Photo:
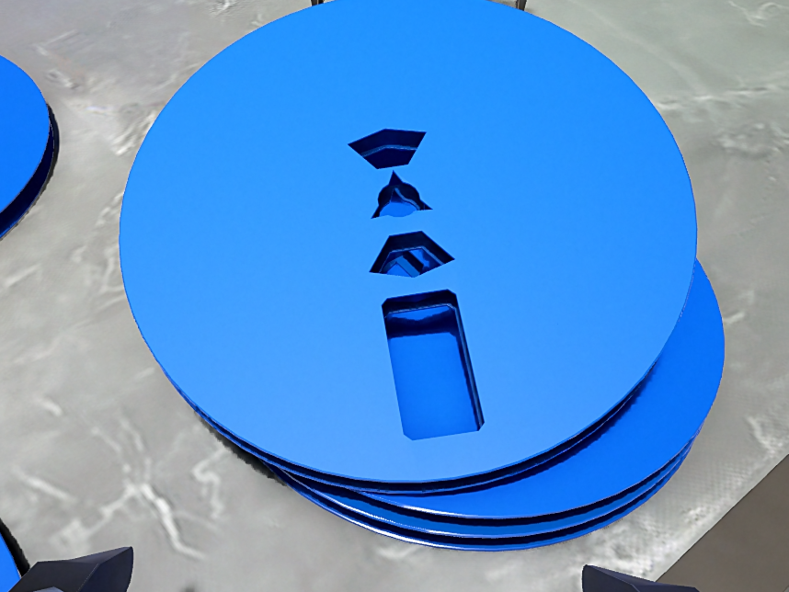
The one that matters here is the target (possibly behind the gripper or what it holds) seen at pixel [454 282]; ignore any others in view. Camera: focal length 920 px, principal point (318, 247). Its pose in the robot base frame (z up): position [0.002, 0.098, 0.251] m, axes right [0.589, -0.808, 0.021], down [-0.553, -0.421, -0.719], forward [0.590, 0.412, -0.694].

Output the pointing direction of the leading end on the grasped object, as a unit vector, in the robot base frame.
[0.29, 0.07, -0.95]

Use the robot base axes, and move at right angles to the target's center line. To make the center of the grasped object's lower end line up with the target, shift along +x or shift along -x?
+x

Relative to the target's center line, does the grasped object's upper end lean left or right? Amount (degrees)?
Left, 3°

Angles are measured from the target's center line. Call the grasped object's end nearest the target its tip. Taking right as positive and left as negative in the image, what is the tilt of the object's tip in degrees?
3°

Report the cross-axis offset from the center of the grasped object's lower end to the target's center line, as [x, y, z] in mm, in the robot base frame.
[11.2, -18.1, 0.0]

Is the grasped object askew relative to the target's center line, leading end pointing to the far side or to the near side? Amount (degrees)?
Far side, 17°

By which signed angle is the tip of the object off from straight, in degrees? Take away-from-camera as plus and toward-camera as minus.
+17°

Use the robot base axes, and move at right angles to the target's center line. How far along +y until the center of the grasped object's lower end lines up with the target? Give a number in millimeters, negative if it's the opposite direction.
-18
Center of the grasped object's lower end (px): (399, 218)
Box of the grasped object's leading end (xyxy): [128, 14, 687, 491]
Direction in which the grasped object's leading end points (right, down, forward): [0.09, 0.50, 0.86]
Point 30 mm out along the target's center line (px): (466, 217)
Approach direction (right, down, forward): [-0.02, 0.72, 0.69]
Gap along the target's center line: 28 mm
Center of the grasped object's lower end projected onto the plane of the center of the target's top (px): (392, 278)
